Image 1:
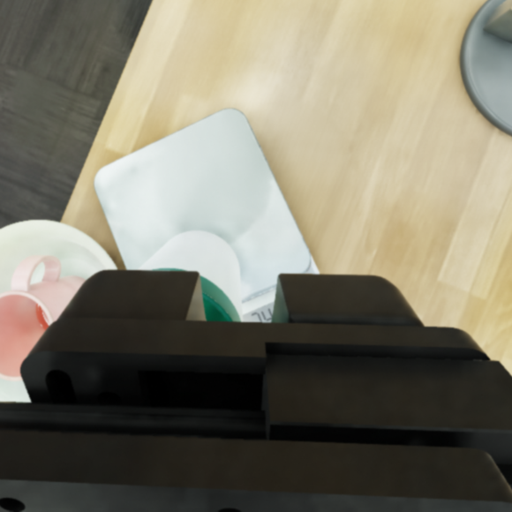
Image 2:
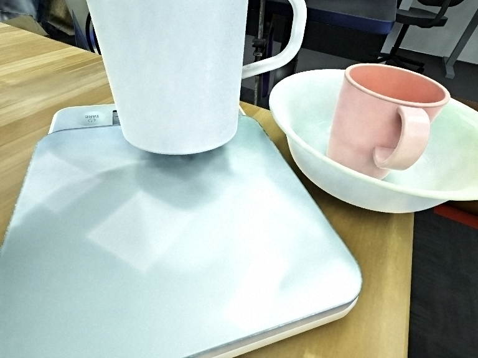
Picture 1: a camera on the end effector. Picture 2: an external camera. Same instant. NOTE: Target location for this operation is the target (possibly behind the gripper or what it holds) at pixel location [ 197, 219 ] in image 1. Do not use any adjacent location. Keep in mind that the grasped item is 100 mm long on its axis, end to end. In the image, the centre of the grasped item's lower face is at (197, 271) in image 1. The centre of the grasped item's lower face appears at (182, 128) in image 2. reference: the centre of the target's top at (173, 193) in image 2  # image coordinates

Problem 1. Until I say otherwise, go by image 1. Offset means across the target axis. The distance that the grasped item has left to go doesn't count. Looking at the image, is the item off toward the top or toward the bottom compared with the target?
It's off toward the bottom of the image.
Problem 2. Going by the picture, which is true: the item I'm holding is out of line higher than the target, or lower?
lower
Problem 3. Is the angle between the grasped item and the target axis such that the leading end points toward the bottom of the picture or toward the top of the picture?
Up
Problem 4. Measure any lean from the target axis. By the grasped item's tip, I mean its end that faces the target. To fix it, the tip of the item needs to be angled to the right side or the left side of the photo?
It needs to be angled to the right side.
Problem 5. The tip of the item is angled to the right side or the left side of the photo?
It is angled to the left side.
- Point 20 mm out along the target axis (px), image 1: (191, 222)
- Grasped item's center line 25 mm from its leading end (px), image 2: (178, 86)
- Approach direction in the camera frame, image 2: [-0.09, 0.73, 0.67]
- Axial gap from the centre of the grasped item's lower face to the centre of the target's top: 15.7 mm
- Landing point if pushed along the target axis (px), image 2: (183, 150)
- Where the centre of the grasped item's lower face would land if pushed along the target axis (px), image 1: (201, 266)
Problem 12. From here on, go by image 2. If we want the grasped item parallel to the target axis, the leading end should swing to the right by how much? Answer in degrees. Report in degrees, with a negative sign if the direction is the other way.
-1
